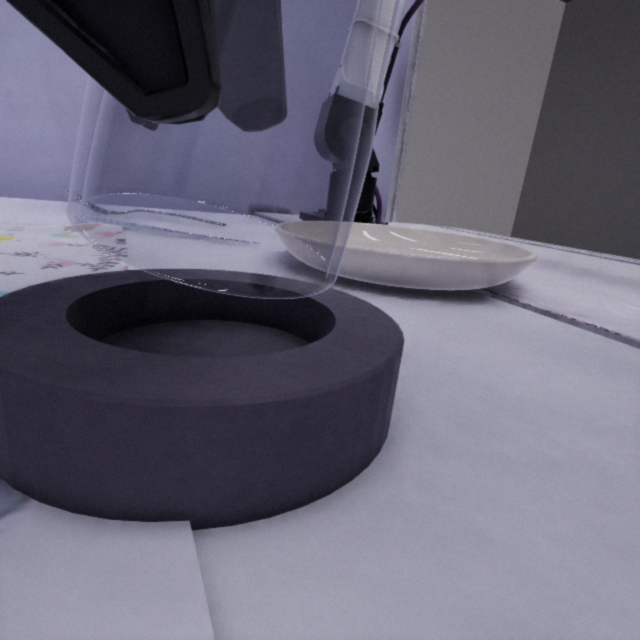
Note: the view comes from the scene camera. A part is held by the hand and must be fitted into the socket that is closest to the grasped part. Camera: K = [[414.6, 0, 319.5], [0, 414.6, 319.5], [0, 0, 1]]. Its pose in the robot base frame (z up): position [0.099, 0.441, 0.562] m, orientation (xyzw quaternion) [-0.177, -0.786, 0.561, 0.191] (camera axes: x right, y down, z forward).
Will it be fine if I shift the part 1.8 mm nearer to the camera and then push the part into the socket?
No. That move goes the wrong way. Tilt the part's rear end 10 degrees to the left and 11 degrees further from the camera, pivoting on its lower end. Move the part 1.8 mm further from the camera. Then push it straight in.
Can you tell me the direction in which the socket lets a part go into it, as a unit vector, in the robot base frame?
[0.00, 0.00, -1.00]
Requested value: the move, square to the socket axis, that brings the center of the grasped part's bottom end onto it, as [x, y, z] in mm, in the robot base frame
[-0.1, -1.8, 0.0]
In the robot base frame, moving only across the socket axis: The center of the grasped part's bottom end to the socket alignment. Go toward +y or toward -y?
-y
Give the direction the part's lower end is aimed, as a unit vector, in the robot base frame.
[0.12, -0.23, -0.97]
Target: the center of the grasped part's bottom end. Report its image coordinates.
(215, 238)
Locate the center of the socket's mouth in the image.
(211, 307)
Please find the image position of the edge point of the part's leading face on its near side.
(208, 292)
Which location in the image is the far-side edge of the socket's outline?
(212, 279)
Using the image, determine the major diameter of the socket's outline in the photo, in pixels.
270
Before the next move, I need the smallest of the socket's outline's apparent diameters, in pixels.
77
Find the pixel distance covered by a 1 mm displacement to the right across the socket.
3.9
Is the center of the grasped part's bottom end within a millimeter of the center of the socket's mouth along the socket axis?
No
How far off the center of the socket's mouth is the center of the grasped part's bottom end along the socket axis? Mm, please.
18.2 mm
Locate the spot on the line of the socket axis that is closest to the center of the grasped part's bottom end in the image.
(213, 237)
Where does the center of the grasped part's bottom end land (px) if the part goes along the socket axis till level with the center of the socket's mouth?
(213, 309)
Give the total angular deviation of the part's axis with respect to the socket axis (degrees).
15
